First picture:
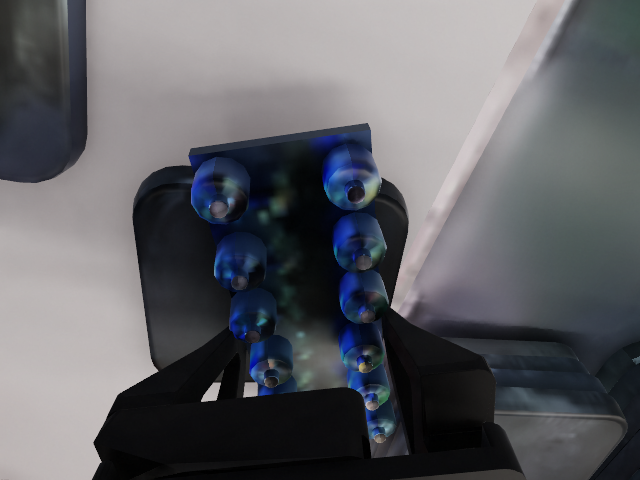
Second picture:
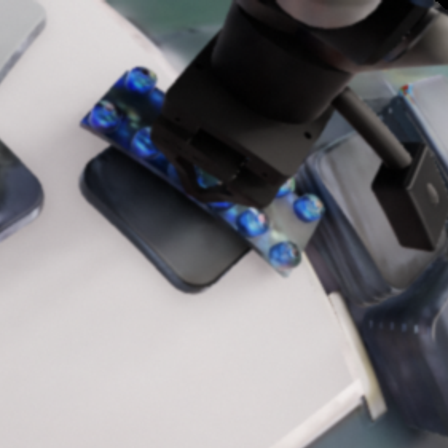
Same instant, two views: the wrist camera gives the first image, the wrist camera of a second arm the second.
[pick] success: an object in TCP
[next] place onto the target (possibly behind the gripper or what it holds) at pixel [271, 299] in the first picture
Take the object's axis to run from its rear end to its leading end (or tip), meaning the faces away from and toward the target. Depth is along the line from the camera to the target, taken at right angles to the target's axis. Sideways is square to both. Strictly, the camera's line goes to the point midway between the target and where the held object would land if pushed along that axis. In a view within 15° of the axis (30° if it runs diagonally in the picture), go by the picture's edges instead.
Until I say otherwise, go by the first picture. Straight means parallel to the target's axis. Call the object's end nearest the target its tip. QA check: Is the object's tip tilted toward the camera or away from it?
The tip is tilted 2° toward the camera.

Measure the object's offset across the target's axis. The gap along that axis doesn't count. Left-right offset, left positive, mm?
-17 mm

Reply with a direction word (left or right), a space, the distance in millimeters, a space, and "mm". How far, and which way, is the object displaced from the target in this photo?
right 17 mm

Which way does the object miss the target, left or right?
right

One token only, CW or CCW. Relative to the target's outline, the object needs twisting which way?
CW

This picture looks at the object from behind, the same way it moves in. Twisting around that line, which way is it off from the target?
Counterclockwise.

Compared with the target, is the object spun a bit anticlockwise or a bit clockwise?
anticlockwise
